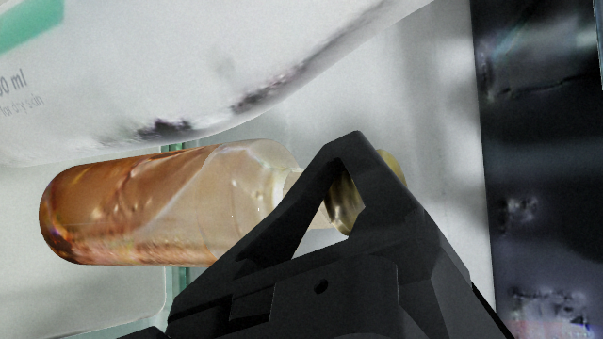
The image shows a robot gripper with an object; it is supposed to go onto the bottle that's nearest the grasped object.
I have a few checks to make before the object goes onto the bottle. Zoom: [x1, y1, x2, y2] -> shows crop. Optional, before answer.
[290, 140, 420, 270]
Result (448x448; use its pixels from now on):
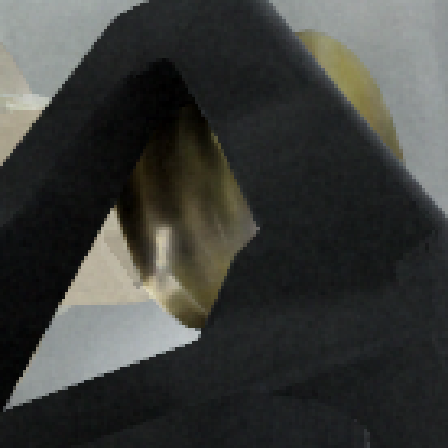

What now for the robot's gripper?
Swing the object's back end 7 degrees down in the image, pivoting on its leading end. Then push it straight on.
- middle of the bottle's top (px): (146, 197)
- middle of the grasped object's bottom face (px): (184, 196)
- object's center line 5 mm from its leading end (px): (229, 186)
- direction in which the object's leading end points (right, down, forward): [-0.80, 0.22, 0.55]
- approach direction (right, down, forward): [-0.83, 0.09, 0.56]
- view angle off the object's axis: 60 degrees
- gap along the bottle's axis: 3.9 mm
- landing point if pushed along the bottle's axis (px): (149, 198)
